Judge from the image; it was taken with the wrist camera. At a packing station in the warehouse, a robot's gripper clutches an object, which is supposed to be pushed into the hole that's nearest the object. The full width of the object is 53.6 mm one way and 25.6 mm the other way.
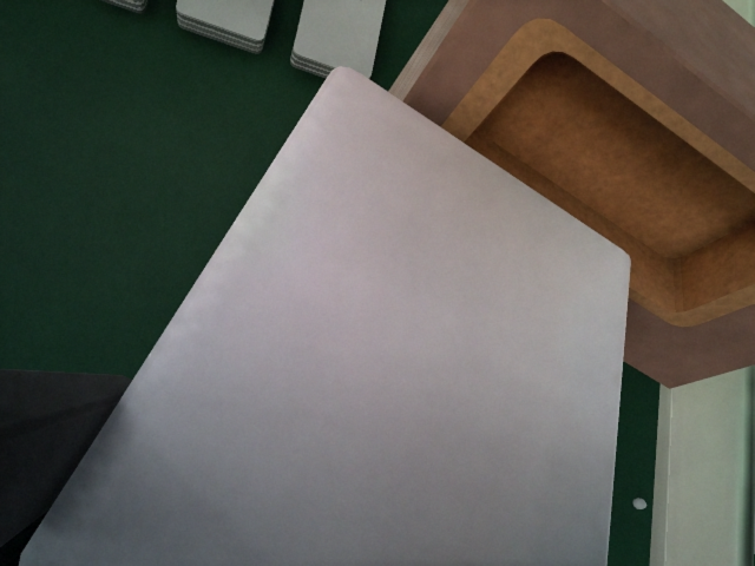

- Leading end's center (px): (452, 210)
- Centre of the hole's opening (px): (625, 206)
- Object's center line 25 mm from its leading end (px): (407, 341)
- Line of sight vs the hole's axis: 42.0 deg
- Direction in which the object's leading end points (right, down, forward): [0.32, -0.80, 0.51]
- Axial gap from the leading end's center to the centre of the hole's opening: 8 mm
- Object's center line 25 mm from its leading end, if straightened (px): (411, 337)
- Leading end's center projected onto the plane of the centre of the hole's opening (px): (462, 178)
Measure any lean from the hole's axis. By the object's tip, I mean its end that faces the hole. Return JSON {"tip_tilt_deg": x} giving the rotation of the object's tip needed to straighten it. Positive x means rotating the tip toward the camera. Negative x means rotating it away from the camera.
{"tip_tilt_deg": -3.5}
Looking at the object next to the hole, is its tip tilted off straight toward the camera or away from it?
Its tip is tilted off toward the camera.
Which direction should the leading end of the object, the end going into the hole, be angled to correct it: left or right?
left
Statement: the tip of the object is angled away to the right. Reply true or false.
true
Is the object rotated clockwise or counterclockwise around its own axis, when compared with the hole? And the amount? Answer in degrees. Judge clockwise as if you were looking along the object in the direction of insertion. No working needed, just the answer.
0.7 deg clockwise
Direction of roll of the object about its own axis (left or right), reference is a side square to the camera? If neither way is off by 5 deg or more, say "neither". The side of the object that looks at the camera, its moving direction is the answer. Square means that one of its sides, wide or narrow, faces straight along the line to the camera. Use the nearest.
Right
